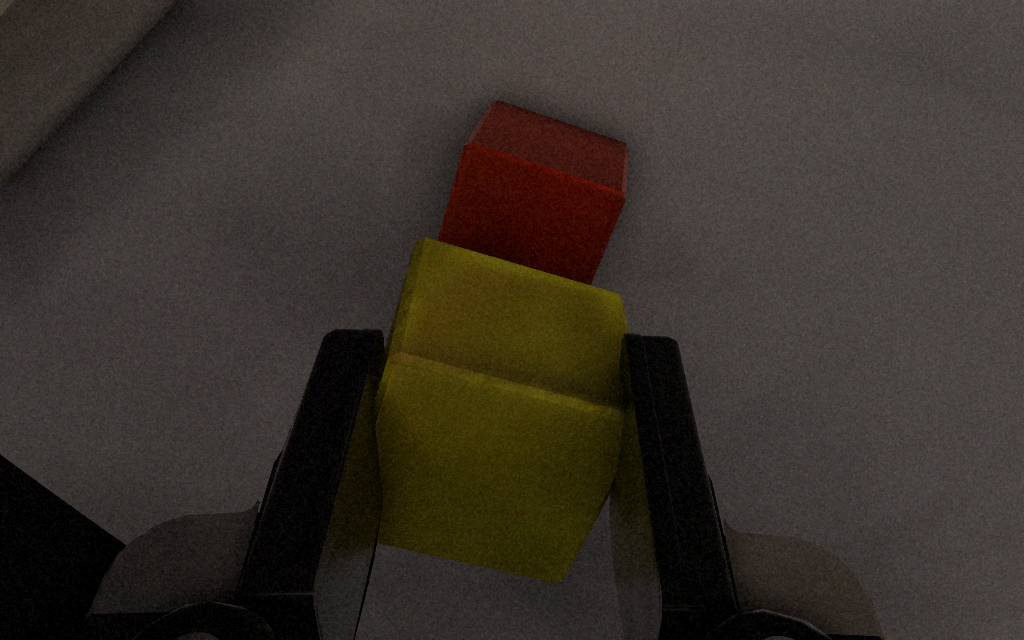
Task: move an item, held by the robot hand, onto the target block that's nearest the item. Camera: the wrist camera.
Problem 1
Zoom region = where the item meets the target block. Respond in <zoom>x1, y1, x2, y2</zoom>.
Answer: <zoom>150, 50, 740, 640</zoom>
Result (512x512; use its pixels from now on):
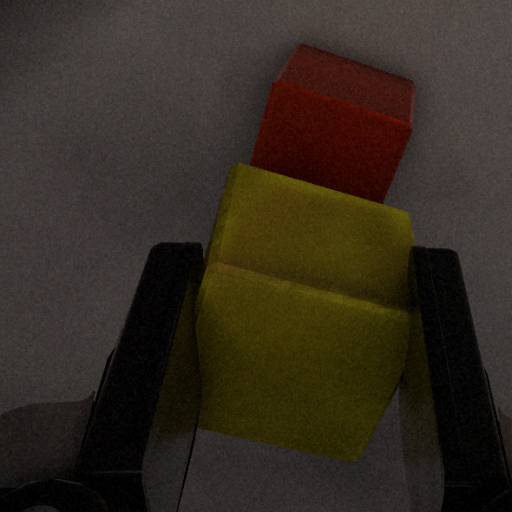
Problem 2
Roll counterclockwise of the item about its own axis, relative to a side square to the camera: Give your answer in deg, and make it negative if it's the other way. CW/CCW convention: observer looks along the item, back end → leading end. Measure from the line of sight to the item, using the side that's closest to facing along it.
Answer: -15.0
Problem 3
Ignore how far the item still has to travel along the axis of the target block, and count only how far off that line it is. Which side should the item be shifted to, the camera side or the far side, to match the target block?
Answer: The camera side, 2.1 mm.
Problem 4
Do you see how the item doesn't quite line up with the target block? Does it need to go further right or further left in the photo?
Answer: It needs to go further left.
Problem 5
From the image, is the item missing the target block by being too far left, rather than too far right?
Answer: No
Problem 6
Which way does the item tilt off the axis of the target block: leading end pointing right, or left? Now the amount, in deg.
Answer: left, 8.4°
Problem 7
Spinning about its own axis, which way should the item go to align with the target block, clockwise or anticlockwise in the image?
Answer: It should go anticlockwise.
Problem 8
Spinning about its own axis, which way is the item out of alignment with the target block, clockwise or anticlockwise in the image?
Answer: It's out clockwise.
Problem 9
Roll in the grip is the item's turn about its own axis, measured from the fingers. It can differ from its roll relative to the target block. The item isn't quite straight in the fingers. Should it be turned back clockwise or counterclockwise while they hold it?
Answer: It should be turned back counterclockwise, 16.2 degrees.
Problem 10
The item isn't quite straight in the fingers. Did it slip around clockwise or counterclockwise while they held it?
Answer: It slipped around clockwise, 16.2 degrees.
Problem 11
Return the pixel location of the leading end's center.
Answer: [297, 258]
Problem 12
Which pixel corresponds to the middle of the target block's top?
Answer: [322, 166]
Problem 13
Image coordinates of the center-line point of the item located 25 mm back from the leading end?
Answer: [291, 361]
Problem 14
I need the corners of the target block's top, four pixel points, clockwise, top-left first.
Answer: [271, 78], [415, 126], [367, 245], [238, 203]
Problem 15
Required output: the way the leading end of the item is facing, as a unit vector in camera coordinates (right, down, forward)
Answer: [0.01, -0.55, 0.83]
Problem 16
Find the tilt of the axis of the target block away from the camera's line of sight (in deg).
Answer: 26.1°
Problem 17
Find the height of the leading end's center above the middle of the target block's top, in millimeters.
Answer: 32.1 mm
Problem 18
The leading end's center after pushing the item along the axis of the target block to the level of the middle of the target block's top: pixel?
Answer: [322, 176]
